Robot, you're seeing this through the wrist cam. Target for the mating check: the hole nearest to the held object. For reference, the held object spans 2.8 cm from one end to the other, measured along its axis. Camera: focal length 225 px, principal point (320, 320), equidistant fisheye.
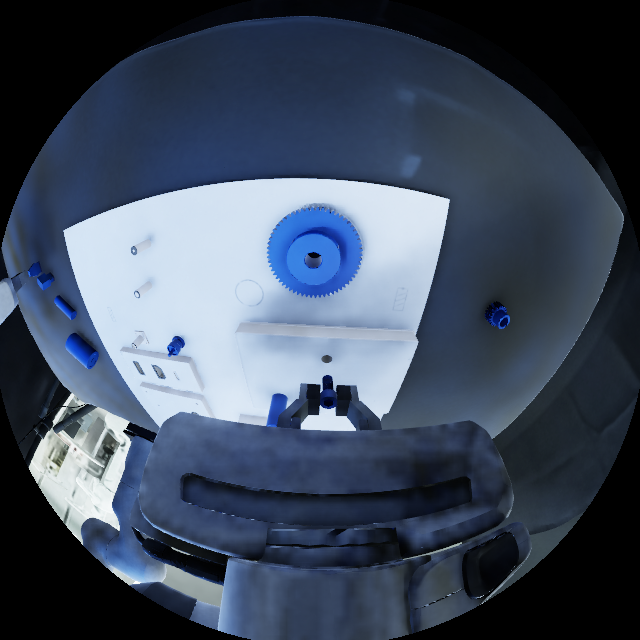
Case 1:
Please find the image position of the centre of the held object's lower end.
(327, 378)
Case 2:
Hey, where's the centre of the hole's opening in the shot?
(326, 359)
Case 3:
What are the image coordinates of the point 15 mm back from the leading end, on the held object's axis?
(327, 390)
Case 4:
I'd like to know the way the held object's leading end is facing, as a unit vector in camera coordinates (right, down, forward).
[0.01, -0.40, 0.92]
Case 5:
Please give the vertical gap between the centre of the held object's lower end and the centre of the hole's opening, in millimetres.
14.9
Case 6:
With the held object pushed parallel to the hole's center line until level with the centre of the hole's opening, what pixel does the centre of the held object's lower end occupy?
(327, 365)
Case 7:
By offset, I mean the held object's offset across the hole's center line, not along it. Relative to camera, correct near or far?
Near
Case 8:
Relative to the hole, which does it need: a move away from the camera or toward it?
toward
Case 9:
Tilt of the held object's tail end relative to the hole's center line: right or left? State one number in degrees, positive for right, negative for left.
1
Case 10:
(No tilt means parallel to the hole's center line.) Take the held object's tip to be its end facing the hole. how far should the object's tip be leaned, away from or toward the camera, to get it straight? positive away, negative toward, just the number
-10°
